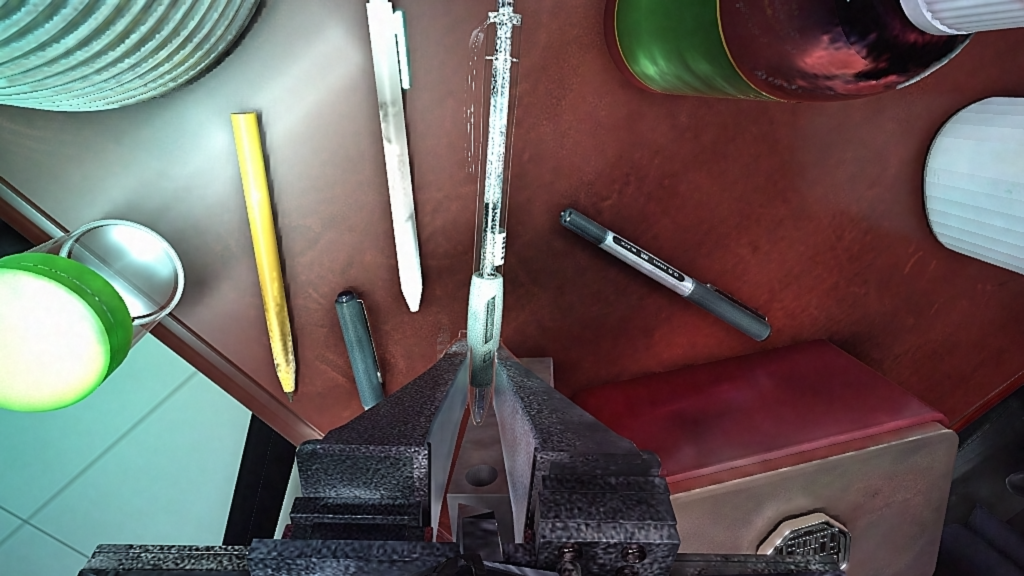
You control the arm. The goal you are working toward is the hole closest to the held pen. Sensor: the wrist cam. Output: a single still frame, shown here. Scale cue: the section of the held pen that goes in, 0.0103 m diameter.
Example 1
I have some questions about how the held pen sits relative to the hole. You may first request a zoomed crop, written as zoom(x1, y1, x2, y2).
zoom(360, 330, 570, 540)
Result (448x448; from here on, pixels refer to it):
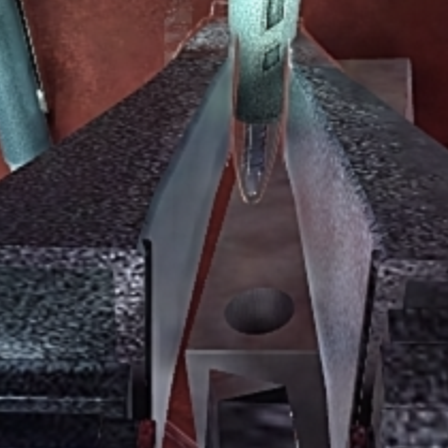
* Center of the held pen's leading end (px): (250, 199)
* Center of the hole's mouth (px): (259, 310)
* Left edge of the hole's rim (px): (224, 315)
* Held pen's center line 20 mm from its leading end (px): (258, 93)
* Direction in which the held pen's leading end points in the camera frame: [-0.08, 0.94, 0.34]
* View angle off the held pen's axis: 57 deg
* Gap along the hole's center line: 20.5 mm
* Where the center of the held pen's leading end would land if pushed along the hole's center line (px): (262, 300)
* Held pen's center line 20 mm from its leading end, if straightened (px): (239, 94)

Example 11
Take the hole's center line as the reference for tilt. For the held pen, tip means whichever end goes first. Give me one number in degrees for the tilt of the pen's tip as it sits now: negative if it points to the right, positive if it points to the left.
+9°

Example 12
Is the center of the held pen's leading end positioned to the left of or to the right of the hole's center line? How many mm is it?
0.6 mm right

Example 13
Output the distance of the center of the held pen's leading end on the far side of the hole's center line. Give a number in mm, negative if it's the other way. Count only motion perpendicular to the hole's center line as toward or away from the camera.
2.5
